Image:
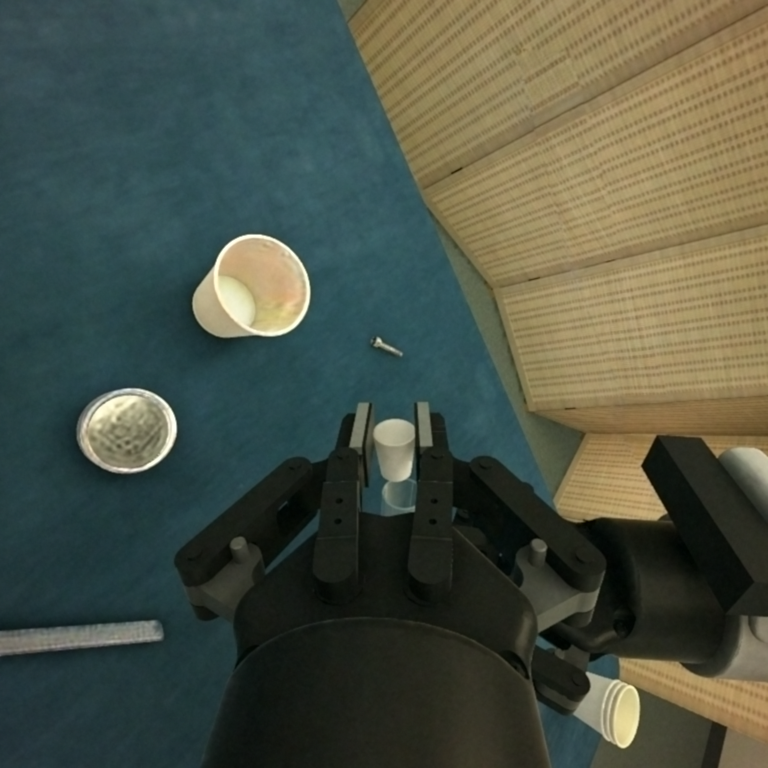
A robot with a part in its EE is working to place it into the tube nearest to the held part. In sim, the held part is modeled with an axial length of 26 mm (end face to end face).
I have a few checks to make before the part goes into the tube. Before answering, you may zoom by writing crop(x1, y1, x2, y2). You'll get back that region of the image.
crop(340, 430, 450, 540)
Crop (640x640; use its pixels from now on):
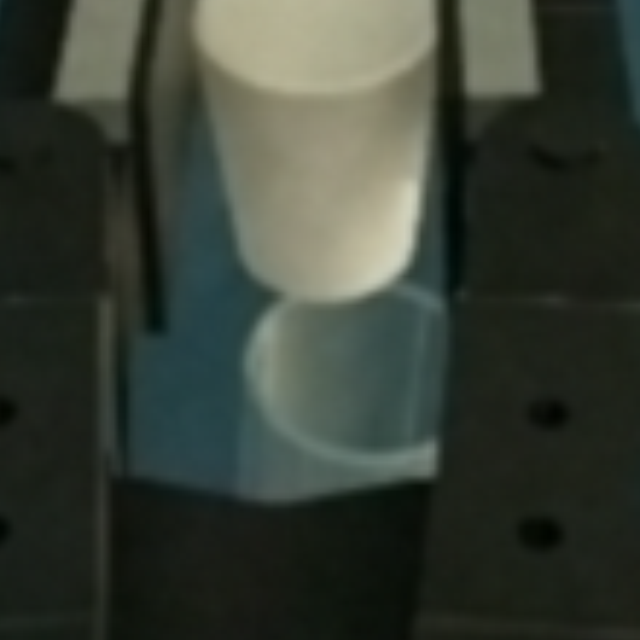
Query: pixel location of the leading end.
x=326, y=244
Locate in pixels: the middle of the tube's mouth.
x=367, y=362
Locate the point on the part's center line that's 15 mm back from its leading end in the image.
x=321, y=113
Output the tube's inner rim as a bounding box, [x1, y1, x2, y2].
[259, 283, 474, 448]
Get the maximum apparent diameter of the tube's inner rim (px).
216
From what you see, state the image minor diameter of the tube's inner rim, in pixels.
165
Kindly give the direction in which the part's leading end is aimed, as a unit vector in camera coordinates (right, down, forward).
[0.04, 0.84, 0.54]
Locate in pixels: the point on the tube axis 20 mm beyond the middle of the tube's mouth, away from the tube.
x=384, y=197
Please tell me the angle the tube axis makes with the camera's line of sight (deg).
42
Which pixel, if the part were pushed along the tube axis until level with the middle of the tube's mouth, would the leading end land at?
x=322, y=289
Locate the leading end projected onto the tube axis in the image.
x=372, y=317
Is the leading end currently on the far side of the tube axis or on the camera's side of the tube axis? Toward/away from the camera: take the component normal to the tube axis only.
Far side
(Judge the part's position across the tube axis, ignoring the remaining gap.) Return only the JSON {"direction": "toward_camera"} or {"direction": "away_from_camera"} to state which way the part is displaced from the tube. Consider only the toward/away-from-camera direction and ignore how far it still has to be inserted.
{"direction": "away_from_camera"}
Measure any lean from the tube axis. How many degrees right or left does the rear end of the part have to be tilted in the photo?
5° right.
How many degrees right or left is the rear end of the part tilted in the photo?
5° left.
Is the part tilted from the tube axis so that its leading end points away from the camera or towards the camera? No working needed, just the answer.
Towards
